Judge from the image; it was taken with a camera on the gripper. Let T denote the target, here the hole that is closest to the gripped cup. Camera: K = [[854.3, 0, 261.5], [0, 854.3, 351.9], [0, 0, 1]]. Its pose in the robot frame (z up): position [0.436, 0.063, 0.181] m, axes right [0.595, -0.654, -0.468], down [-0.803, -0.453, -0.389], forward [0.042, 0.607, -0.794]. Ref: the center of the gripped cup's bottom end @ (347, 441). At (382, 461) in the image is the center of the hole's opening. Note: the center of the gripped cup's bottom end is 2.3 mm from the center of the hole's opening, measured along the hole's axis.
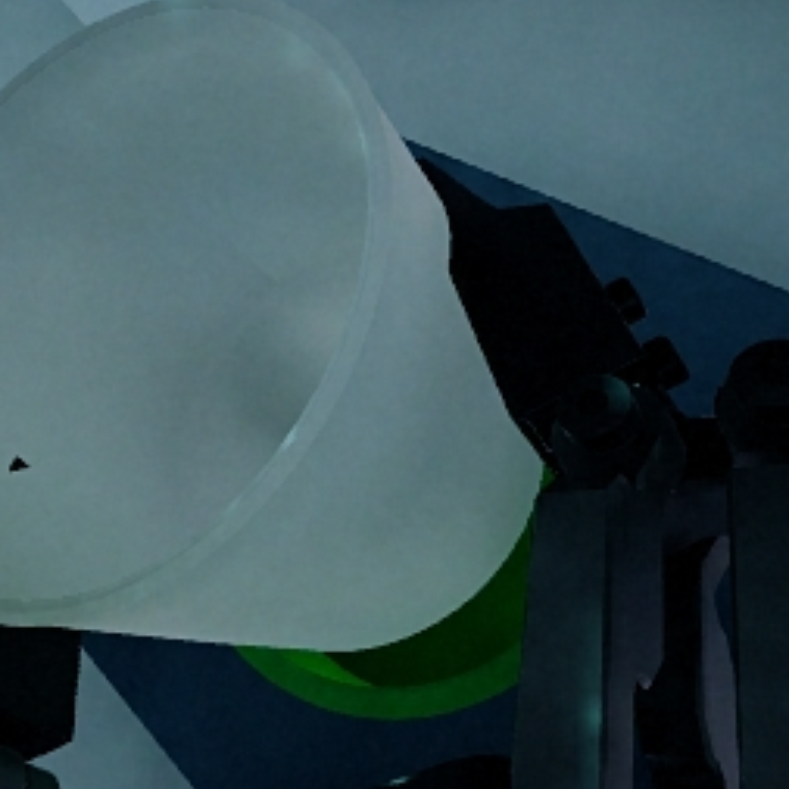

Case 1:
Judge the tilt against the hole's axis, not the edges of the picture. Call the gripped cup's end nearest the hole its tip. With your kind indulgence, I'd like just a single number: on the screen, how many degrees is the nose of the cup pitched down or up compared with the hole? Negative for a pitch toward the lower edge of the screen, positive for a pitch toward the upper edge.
+2°
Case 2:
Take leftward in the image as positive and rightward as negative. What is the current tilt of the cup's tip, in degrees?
-2°
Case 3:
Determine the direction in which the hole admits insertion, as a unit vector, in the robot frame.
[0.00, 0.00, -1.00]
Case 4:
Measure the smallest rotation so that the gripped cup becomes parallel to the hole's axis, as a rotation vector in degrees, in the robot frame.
[0, 3, 0]
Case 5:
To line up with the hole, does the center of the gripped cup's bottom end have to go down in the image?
yes
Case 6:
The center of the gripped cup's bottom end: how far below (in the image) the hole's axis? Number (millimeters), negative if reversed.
-4.3
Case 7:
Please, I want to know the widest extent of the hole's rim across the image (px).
426
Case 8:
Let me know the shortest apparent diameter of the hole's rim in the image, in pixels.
390
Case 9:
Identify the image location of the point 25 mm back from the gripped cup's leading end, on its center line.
(284, 402)
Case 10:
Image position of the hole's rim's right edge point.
(604, 426)
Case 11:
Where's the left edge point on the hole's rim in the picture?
(202, 490)
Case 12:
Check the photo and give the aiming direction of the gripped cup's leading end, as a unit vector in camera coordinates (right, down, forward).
[0.51, 0.35, 0.79]
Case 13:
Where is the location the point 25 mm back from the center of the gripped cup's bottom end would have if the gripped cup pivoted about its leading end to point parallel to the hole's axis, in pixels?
(290, 396)
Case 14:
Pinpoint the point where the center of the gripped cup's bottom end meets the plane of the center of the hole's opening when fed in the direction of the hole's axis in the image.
(352, 445)
